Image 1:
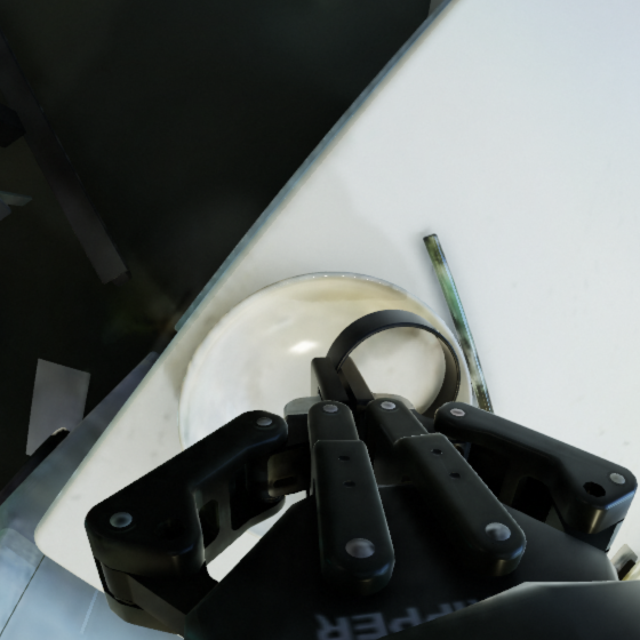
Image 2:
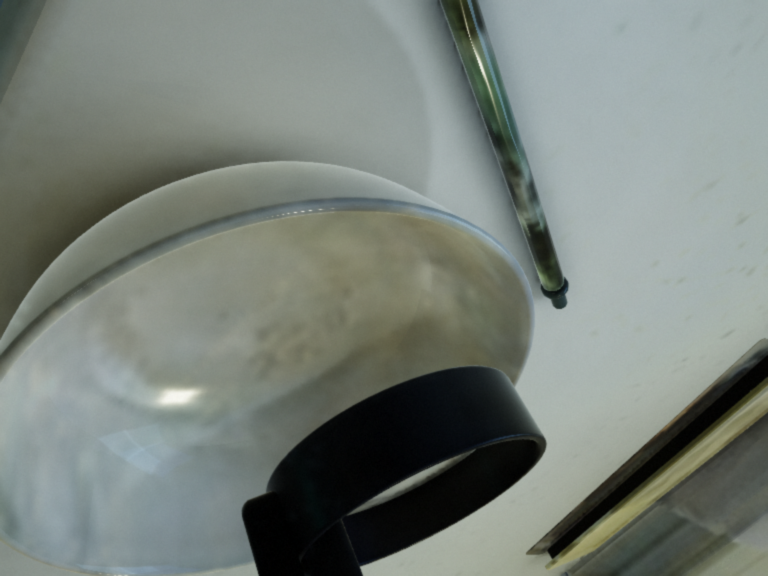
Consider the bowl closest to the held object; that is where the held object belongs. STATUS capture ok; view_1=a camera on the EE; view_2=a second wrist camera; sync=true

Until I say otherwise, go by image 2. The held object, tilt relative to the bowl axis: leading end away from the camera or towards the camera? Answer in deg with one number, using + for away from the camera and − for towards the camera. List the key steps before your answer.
If it were straight, the held object would be seen about 61° from end-on
It's seen about 72° from end-on
Its tail end leans 72 - 61 = 11° away from the camera, so its leading end points towards the camera
Final answer: -11
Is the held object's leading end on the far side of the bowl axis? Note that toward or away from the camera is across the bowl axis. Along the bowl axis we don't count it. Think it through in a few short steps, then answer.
Image 2: leading end at (391, 440), bowl at (285, 428)
Image 1: leading end at (385, 372), bowl at (329, 427)
Let g be the gap along the axis, d the offset away from image 2's camera, and s the offset to the right in image 2
s ≈ 19.7 mm
In image 2 it looks 9.7 mm out along the axis: 0.84 g + 0.55 d - 0.04 s = 9.7
In image 1 it looks -9.1 mm out along the axis: 0.41 g + 0.87 d + 0.26 s = -9.1
Solving: g = 33.5 mm, d = -32.2 mm
Final answer: no
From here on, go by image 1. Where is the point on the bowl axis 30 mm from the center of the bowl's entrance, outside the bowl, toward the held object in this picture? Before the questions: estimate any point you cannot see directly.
(343, 455)
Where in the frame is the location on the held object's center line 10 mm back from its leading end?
(394, 384)
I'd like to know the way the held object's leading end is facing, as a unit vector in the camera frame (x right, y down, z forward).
[-0.05, -0.40, 0.91]
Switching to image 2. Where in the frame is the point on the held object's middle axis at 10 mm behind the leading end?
(415, 488)
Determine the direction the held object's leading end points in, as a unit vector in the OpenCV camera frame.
[-0.42, -0.76, 0.50]
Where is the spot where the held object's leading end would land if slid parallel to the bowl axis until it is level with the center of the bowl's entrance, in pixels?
(330, 319)
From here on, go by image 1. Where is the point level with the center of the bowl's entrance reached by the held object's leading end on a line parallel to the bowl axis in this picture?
(363, 352)
